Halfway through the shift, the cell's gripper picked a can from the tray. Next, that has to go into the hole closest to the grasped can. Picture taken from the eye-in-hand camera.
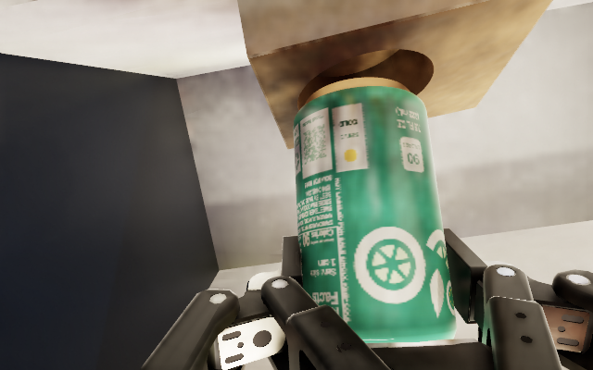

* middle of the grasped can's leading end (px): (356, 103)
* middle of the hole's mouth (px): (364, 92)
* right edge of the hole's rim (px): (433, 71)
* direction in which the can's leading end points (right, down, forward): [-0.04, -0.97, 0.26]
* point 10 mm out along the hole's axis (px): (369, 112)
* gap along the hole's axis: 5 mm
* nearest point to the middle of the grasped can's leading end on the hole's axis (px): (366, 101)
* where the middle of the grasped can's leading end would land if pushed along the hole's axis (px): (354, 94)
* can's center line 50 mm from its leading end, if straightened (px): (384, 211)
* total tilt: 8°
